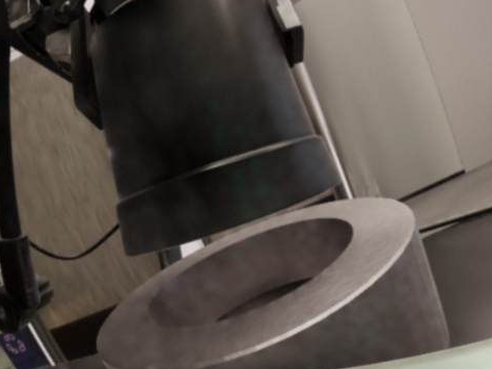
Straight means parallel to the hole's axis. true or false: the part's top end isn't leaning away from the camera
false

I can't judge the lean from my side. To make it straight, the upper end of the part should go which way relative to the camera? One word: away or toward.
toward

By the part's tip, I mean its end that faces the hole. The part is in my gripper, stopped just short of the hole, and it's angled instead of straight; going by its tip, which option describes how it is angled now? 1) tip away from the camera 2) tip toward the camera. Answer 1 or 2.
2

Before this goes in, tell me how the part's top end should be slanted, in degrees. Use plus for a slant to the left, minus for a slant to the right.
+3.8°

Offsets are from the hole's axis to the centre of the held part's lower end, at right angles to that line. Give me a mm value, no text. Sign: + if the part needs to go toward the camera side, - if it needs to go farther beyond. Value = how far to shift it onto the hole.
-5.8

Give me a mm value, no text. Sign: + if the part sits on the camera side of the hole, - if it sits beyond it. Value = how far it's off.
5.8

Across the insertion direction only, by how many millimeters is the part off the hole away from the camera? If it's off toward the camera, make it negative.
-5.8 mm

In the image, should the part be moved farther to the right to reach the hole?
No

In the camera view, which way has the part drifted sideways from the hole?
To the right
